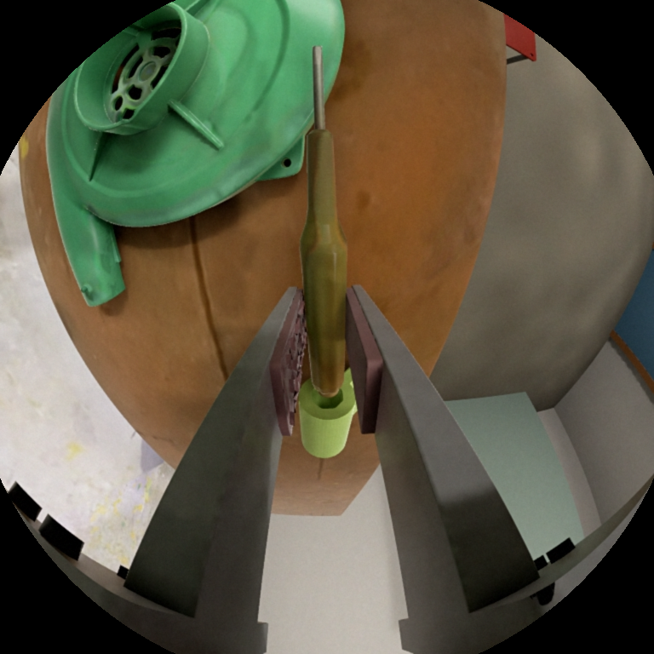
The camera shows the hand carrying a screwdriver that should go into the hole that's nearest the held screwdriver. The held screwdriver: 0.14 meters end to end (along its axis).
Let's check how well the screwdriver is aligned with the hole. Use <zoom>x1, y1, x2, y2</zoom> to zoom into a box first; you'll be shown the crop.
<zoom>270, 280, 430, 440</zoom>
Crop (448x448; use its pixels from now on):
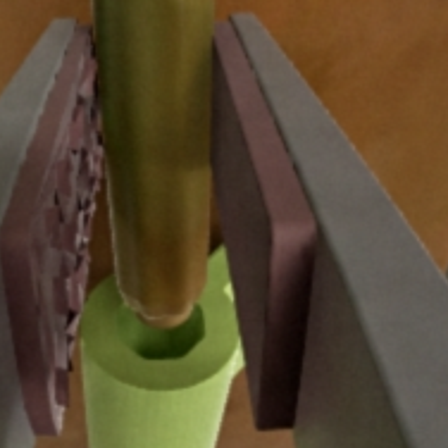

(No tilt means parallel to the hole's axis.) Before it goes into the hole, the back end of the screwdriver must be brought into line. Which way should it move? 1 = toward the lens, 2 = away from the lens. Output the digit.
1

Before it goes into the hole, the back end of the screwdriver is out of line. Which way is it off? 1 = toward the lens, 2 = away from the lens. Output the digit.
2

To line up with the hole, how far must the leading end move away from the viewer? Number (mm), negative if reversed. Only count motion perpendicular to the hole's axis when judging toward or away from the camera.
3.7

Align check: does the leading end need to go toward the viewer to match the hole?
No

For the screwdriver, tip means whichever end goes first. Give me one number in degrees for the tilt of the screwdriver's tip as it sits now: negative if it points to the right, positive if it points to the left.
-4°

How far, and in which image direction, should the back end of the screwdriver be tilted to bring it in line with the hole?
4° to the right
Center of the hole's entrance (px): (160, 322)
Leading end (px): (162, 312)
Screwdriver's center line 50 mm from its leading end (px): (153, 42)
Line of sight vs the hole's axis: 36 degrees
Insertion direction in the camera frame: [-0.04, 0.78, 0.62]
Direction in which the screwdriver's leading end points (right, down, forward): [0.03, 0.84, 0.54]
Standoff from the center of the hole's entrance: 8.1 mm
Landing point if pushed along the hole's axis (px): (160, 339)
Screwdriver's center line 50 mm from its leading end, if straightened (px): (181, 64)
